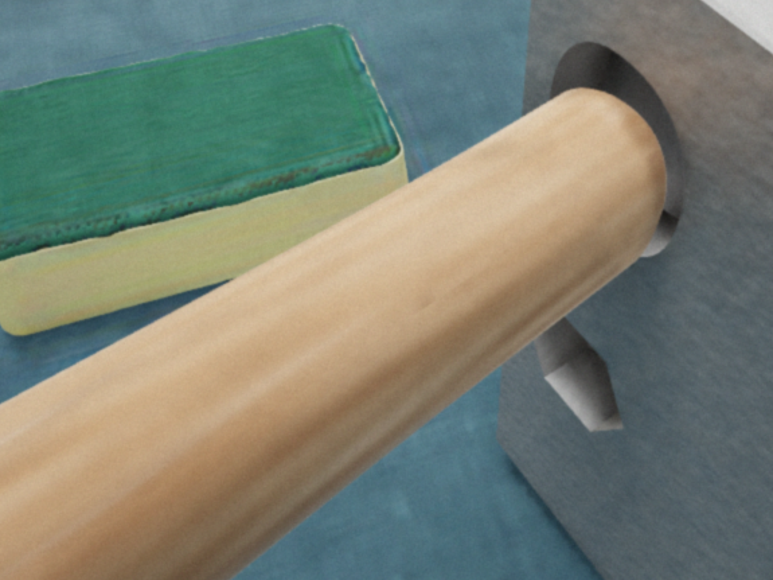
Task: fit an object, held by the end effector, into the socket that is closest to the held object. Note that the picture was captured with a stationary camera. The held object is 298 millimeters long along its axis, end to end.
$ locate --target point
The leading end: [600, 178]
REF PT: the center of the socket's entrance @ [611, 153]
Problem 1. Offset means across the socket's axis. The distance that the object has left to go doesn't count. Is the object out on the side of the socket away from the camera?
No

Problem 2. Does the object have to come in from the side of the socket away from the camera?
No

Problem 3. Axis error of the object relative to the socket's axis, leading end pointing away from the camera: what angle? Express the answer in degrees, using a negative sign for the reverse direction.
16

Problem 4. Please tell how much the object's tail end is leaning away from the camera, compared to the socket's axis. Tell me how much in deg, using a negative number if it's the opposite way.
-16

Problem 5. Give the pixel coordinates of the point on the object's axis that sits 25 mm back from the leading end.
[470, 265]

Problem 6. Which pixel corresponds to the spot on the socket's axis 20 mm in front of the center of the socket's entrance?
[488, 219]

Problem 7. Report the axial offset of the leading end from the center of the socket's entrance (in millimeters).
4.2

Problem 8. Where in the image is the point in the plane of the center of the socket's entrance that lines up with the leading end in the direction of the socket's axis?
[624, 164]

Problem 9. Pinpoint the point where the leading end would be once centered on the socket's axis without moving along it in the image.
[587, 166]
